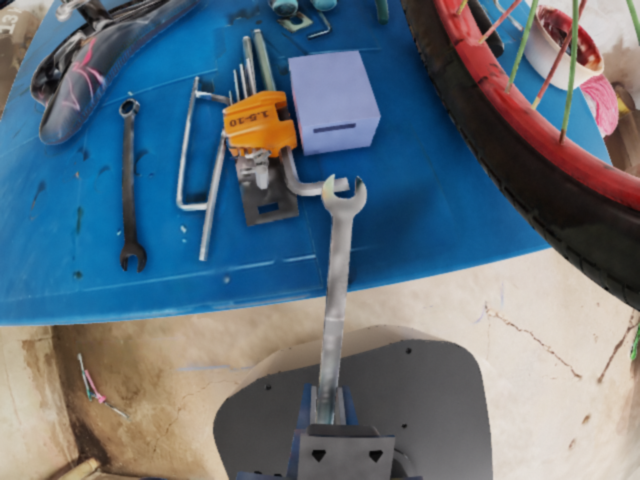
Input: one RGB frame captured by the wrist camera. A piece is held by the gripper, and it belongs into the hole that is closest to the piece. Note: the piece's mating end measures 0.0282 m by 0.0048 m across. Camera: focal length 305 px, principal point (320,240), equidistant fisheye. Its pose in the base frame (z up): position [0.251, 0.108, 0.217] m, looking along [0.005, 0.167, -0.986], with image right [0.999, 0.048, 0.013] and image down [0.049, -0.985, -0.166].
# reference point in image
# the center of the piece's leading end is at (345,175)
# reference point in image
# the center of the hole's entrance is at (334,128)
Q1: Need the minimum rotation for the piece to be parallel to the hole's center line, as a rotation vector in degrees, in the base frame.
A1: [-5, -1, 15]

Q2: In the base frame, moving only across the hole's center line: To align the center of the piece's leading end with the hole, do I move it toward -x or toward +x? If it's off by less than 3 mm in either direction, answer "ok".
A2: ok

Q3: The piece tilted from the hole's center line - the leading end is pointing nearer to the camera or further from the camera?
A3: Nearer

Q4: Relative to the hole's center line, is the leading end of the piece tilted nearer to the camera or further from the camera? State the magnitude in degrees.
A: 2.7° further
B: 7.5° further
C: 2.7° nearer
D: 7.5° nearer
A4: C

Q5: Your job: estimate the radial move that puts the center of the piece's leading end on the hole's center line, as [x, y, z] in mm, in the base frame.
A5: [0.6, 0.1, -2.3]

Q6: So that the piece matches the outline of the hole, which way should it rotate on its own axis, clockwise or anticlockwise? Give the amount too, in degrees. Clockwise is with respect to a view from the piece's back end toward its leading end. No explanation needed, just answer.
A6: 1.0° anticlockwise

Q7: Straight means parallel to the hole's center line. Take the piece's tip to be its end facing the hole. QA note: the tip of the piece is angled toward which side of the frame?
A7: Right

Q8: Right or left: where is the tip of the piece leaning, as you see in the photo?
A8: right

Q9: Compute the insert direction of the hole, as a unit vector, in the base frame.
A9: [-0.23, 0.97, 0.00]

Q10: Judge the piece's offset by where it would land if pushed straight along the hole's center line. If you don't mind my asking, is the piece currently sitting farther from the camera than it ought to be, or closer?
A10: closer
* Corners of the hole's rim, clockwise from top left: (312,129), (356,123), (355,127), (313,133)
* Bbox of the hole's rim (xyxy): [312, 123, 356, 133]
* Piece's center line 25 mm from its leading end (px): (342,214)
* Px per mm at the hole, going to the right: 1.5
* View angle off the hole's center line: 60.7°
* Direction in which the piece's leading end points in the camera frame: [0.08, -0.99, 0.08]
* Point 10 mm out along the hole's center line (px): (337,140)

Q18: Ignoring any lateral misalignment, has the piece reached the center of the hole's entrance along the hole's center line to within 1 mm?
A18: No
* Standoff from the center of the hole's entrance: 36.4 mm
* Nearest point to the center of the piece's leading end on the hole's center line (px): (345,176)
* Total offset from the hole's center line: 2.4 mm
